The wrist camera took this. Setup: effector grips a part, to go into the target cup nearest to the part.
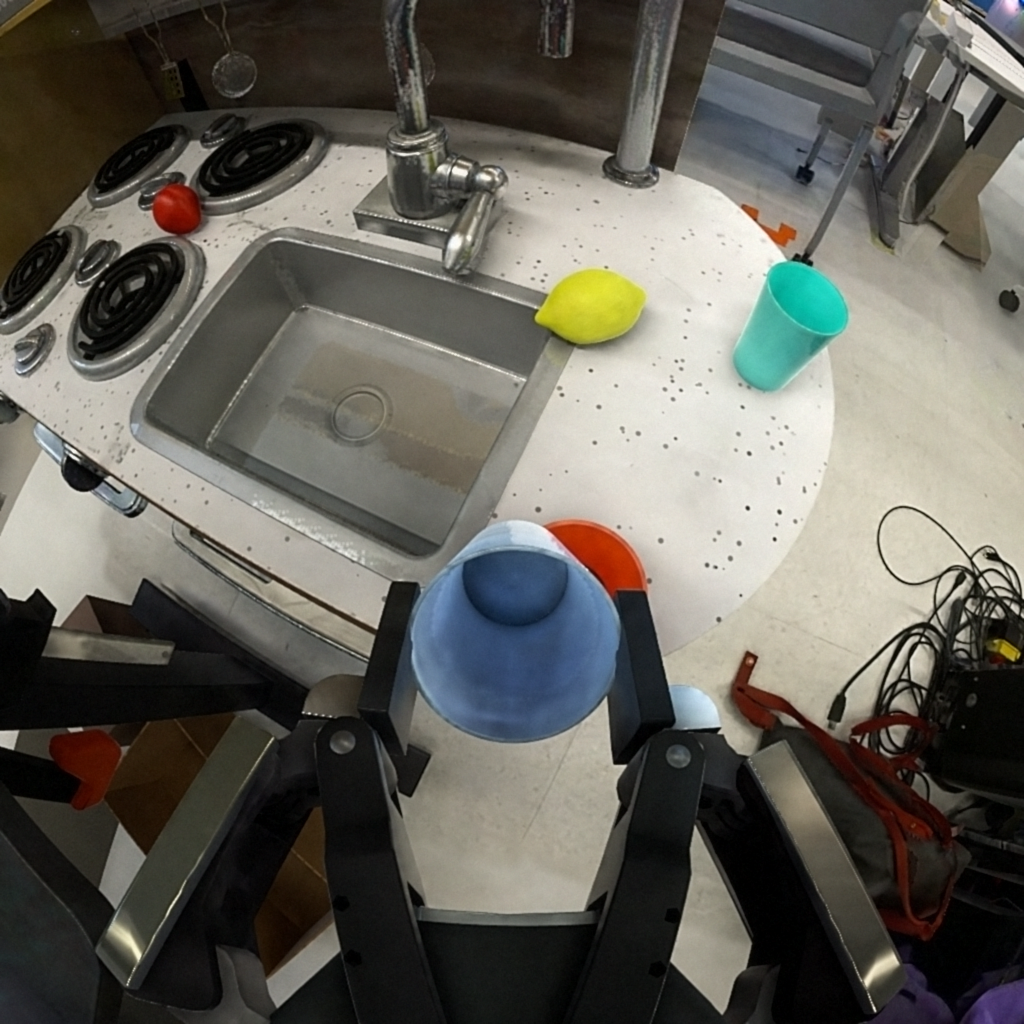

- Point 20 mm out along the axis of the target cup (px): [581, 583]
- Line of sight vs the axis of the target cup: 10 degrees
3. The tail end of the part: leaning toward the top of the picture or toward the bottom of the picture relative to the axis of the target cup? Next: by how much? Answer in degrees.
25 degrees down
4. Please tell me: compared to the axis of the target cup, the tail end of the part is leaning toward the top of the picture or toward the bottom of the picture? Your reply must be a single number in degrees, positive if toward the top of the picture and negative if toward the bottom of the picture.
-25
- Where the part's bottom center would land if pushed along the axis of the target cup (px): [515, 584]
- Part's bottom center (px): [515, 574]
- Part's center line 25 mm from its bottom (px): [514, 596]
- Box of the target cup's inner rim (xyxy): [505, 524, 642, 661]
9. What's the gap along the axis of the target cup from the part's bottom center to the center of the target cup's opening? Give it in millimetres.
Hard to tell when looking along the axis: roughly 14 to 35 mm. A side view would help.
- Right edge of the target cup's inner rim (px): [643, 590]
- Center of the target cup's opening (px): [575, 591]
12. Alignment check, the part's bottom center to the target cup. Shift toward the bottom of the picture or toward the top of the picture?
Down
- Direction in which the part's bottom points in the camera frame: [0.01, -0.14, 0.99]
